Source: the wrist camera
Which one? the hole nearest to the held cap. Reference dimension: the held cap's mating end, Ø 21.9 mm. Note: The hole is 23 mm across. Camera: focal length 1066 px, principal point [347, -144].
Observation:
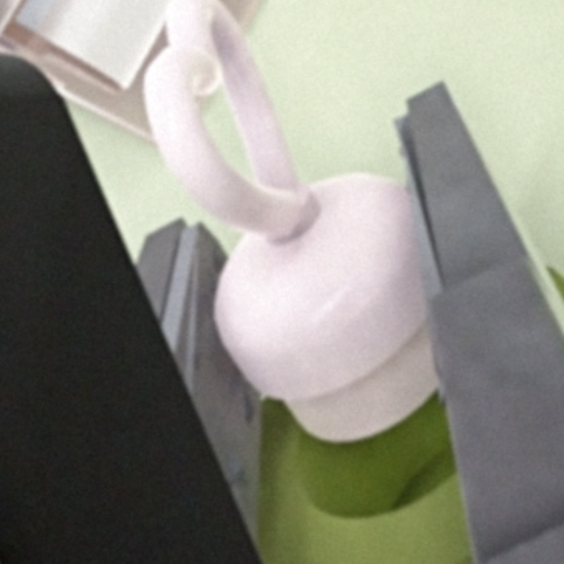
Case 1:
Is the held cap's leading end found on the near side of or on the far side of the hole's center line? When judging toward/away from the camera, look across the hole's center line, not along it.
far side

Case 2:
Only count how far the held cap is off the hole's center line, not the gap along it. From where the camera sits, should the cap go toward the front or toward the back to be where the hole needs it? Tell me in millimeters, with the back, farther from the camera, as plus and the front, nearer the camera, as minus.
-4.5 mm

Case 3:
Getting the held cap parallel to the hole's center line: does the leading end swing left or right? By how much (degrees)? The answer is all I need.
0°

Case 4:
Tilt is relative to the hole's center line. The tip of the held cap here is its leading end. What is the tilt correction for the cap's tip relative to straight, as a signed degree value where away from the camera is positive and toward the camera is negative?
-3°

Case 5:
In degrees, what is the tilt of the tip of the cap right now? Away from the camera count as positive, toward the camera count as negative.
+3°
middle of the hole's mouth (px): [402, 405]
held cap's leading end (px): [377, 357]
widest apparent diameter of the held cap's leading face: 199 px
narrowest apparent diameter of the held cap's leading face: 119 px
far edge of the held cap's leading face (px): [348, 311]
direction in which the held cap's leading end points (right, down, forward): [0.48, 0.85, 0.22]
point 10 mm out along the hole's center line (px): [349, 322]
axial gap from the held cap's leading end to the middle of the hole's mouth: 2.6 mm
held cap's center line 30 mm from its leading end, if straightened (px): [217, 106]
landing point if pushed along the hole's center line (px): [391, 377]
